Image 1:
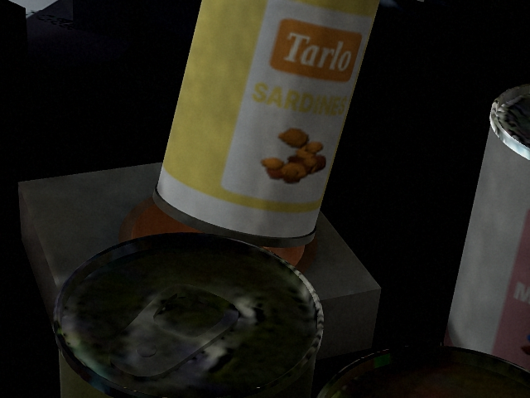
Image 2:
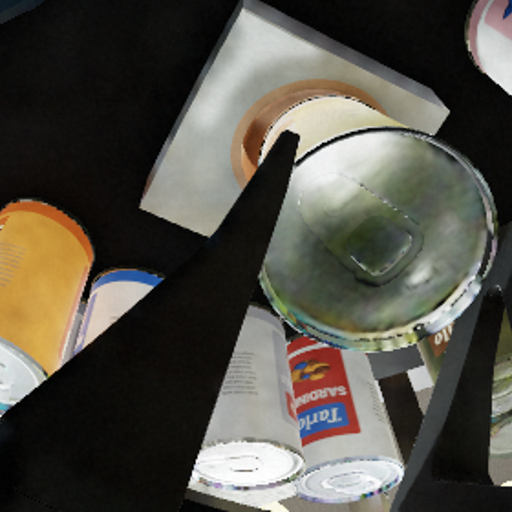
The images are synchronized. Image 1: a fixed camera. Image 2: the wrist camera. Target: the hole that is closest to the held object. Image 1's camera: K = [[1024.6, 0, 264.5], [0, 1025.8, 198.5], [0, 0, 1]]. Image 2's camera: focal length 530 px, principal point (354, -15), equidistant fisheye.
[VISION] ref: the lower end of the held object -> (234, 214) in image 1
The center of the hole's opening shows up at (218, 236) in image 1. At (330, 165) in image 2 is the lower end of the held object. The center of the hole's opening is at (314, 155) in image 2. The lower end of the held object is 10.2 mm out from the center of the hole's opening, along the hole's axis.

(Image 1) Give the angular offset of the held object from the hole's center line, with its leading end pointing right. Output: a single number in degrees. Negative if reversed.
-10.6
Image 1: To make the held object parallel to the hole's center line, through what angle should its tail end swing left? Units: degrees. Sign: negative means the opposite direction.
10.6
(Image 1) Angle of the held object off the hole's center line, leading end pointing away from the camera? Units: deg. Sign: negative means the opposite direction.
-16.0
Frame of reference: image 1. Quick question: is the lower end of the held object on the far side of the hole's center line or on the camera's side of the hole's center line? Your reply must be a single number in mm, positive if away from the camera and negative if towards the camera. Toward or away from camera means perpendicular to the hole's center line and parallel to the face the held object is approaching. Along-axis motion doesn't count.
-1.7
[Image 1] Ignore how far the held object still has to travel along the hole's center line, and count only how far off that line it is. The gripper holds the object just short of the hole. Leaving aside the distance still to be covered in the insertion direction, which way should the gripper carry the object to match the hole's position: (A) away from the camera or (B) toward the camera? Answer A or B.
A
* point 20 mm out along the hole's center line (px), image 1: (221, 184)
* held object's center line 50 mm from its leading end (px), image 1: (273, 63)
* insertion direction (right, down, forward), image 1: [-0.07, 0.84, 0.54]
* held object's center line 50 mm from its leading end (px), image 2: (352, 201)
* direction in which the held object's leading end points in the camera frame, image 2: [-0.17, 0.13, 0.98]
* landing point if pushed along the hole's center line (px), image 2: (326, 151)
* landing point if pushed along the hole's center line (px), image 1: (232, 240)
